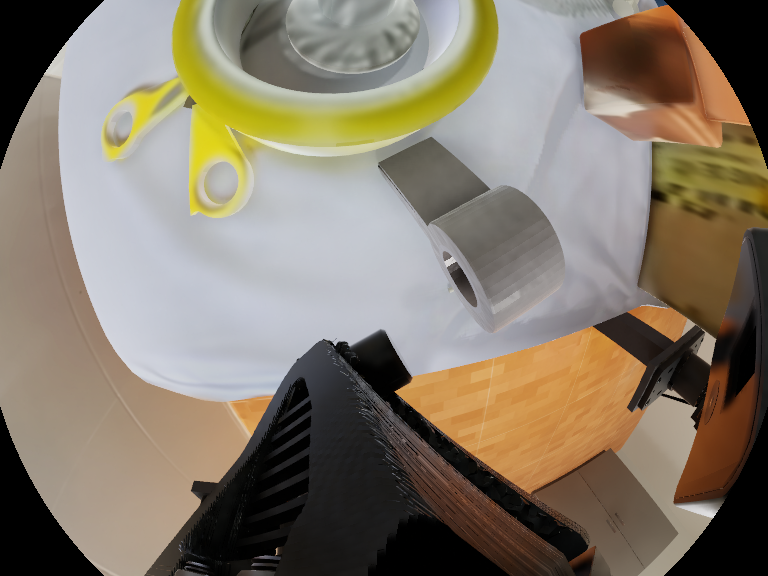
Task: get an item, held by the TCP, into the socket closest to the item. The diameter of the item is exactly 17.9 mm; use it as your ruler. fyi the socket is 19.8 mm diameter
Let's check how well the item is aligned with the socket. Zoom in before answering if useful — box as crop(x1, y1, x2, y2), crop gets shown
crop(360, 210, 610, 460)
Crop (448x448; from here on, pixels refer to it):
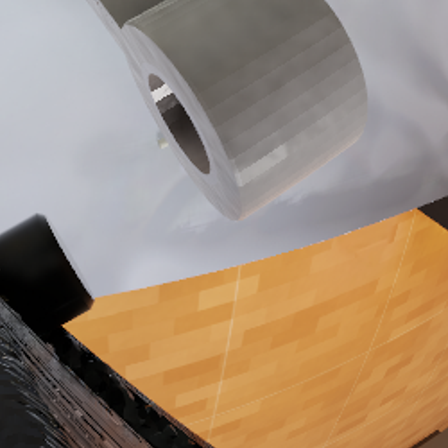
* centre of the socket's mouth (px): (178, 124)
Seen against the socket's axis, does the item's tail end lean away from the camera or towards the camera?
towards
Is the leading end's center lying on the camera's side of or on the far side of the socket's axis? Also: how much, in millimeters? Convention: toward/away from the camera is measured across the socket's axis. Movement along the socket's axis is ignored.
camera's side, 4.1 mm
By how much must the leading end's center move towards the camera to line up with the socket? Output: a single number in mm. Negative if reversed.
-4.1
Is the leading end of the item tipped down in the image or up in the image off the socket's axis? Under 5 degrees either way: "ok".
ok
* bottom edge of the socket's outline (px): (208, 174)
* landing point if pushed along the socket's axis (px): (213, 173)
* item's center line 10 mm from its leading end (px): (16, 287)
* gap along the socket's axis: 26.8 mm
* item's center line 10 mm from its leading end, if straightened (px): (16, 285)
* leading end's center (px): (69, 257)
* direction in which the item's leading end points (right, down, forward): [0.86, -0.50, 0.02]
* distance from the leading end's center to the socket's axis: 10.8 mm
